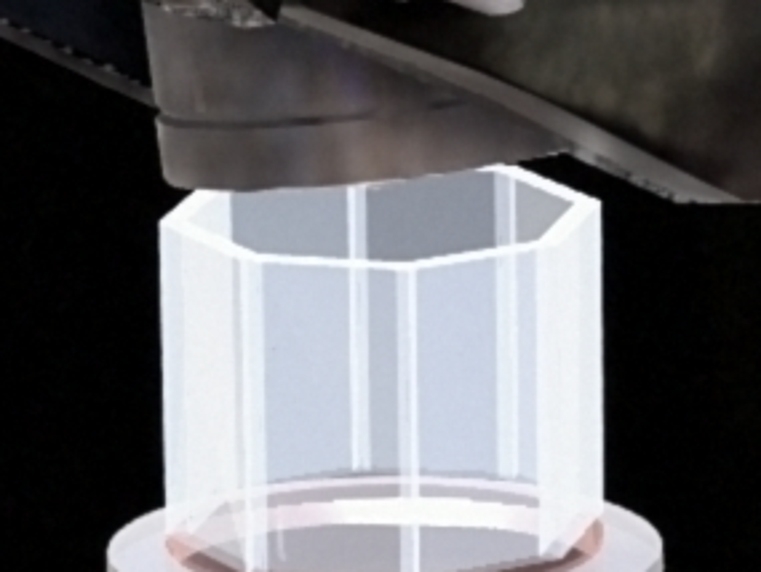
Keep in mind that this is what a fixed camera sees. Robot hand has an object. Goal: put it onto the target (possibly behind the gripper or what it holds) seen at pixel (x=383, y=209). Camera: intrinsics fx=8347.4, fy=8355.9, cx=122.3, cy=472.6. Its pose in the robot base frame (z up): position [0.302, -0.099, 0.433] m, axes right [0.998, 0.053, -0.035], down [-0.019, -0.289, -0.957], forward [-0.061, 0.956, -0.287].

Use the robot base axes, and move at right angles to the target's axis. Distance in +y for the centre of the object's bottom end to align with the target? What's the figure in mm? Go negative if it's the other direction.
-3.1

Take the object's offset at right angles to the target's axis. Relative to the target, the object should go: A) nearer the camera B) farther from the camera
A

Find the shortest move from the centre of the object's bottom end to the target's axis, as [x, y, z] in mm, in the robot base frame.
[-2.6, -3.1, 0.0]

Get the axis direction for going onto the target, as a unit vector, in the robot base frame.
[0.00, 0.00, -1.00]

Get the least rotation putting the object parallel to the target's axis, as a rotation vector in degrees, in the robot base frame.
[7, 8, 0]

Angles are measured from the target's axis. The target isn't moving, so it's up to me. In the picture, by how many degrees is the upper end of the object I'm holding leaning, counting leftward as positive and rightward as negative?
8°

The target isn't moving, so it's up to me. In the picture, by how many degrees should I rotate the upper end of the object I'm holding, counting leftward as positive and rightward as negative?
-8°

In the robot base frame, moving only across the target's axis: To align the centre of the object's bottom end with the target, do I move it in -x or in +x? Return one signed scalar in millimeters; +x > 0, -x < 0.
-2.6

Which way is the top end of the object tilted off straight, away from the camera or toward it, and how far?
Away from the camera, 7 degrees

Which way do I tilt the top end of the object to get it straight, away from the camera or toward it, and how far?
Toward the camera, 7 degrees

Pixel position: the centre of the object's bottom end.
x=426, y=147

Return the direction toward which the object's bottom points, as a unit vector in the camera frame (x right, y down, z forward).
[0.17, 0.97, 0.16]

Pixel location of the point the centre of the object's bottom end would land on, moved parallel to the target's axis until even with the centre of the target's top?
x=428, y=195
